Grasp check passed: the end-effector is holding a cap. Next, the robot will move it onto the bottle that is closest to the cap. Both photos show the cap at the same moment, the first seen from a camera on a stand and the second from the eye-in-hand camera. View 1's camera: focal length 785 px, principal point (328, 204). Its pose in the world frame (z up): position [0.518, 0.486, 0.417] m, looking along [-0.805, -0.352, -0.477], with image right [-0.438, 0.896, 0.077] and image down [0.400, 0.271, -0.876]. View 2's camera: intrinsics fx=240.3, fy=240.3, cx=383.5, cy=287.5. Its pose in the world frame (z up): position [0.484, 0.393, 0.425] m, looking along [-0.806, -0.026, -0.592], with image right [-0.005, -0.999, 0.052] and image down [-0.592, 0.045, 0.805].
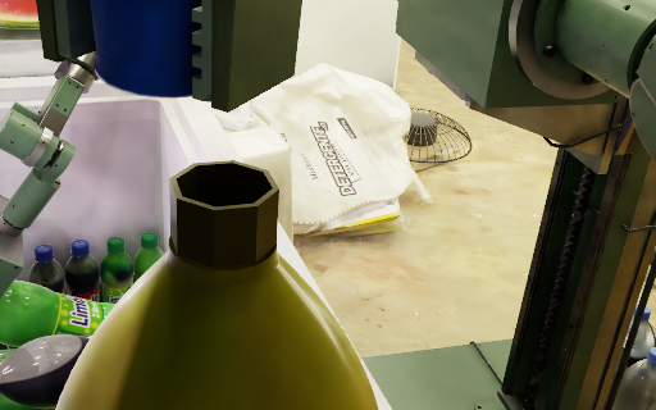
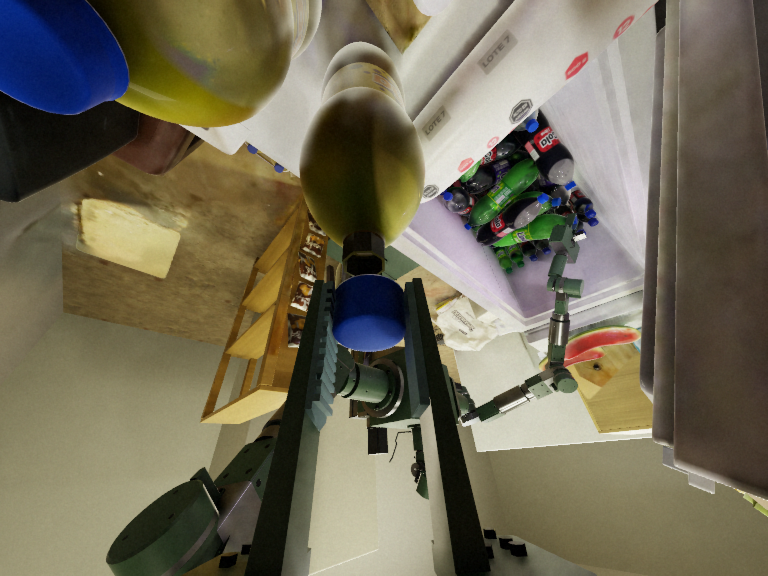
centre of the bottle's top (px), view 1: (225, 183)
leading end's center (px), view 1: (176, 61)
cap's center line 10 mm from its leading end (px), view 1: (172, 13)
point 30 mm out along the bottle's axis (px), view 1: (227, 57)
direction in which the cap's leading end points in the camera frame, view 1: [-0.04, 0.82, 0.57]
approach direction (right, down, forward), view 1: [-0.08, 0.88, 0.48]
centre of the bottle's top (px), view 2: (363, 265)
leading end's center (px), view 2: (369, 299)
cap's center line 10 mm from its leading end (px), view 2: (369, 317)
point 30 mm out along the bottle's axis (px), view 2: (363, 311)
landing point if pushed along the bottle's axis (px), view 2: (368, 249)
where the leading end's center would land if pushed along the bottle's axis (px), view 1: (178, 202)
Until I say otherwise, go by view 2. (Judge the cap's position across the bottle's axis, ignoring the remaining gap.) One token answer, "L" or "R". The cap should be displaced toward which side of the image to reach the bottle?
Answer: L
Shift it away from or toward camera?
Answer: Away
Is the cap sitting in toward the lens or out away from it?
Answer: in
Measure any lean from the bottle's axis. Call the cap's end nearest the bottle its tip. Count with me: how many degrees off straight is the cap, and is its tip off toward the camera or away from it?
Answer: 6.4 degrees, away from the camera.
